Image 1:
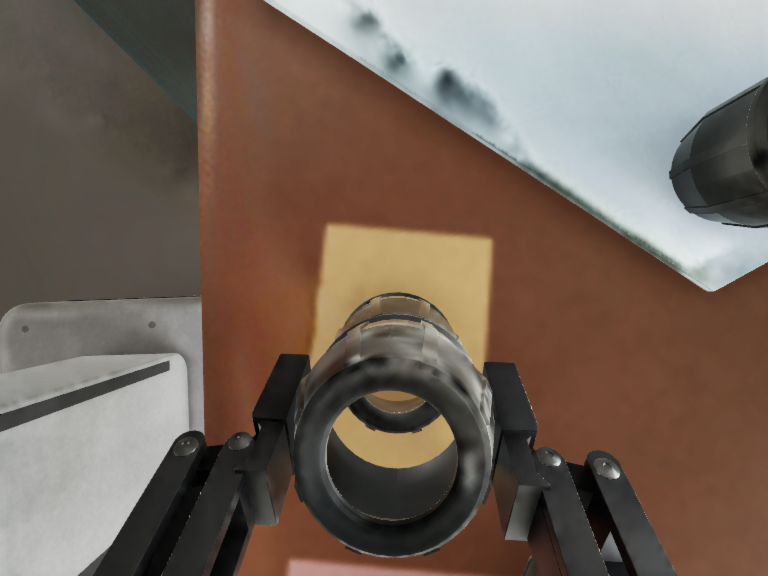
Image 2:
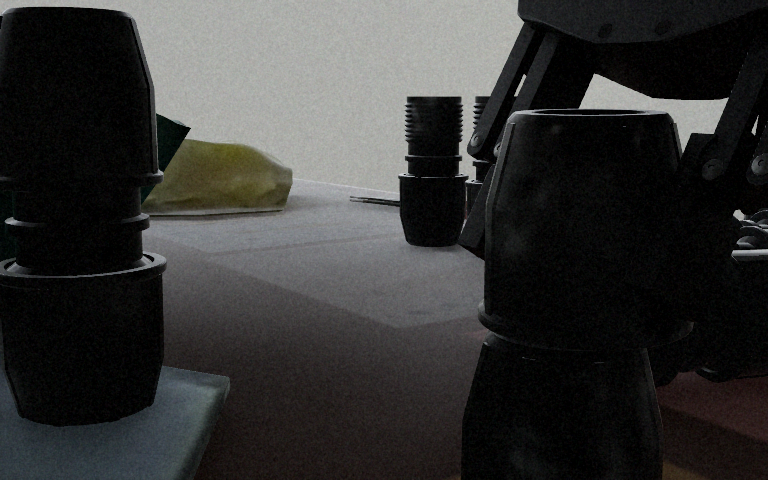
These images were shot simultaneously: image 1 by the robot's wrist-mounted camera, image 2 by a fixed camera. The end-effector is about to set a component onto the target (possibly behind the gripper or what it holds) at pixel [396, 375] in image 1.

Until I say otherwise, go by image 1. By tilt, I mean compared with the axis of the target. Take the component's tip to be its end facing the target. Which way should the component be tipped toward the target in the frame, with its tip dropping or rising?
rising
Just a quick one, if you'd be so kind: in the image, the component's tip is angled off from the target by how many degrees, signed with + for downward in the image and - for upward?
+1.6°
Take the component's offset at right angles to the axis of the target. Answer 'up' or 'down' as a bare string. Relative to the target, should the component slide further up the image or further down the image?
up
